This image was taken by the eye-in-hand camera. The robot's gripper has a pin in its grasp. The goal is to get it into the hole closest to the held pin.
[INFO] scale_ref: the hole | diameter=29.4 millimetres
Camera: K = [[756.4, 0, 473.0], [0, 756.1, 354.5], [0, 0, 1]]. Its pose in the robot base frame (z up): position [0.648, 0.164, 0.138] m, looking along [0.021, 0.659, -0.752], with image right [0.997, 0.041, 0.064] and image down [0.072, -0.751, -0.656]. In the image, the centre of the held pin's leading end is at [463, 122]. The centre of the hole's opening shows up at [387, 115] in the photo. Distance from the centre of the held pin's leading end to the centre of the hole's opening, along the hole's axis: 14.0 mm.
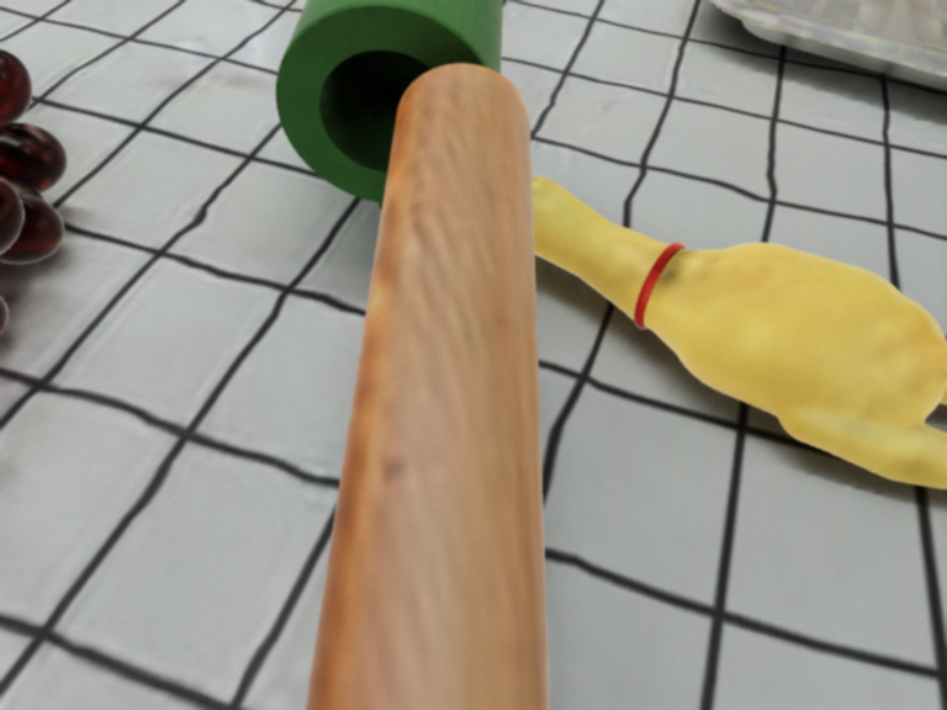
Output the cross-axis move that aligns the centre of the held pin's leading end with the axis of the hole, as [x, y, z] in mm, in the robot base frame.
[-16.6, 0.0, -8.5]

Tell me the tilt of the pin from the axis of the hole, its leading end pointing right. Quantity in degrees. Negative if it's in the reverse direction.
-1

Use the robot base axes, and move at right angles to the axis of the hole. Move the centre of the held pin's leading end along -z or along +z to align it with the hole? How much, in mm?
-z, 8.5 mm

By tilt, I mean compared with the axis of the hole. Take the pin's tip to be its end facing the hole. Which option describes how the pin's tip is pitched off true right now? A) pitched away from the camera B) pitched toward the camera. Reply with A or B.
B

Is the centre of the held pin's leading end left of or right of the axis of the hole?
Right

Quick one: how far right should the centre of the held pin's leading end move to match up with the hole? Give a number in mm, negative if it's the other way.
-15.4

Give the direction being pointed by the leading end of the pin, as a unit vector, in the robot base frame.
[-0.02, 1.00, 0.03]

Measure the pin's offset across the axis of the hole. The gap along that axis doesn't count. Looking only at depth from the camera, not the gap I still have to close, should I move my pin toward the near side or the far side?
Toward the far side.

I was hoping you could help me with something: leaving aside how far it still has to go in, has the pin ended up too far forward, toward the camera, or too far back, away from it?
forward
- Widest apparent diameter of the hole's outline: 139 px
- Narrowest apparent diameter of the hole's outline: 119 px
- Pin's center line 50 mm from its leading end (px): [452, 308]
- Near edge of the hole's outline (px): [395, 51]
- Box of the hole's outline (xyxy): [319, 50, 455, 172]
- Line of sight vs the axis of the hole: 32°
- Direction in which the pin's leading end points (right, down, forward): [0.03, -0.77, 0.64]
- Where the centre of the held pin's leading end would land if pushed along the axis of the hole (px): [466, 85]
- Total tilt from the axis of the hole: 2°
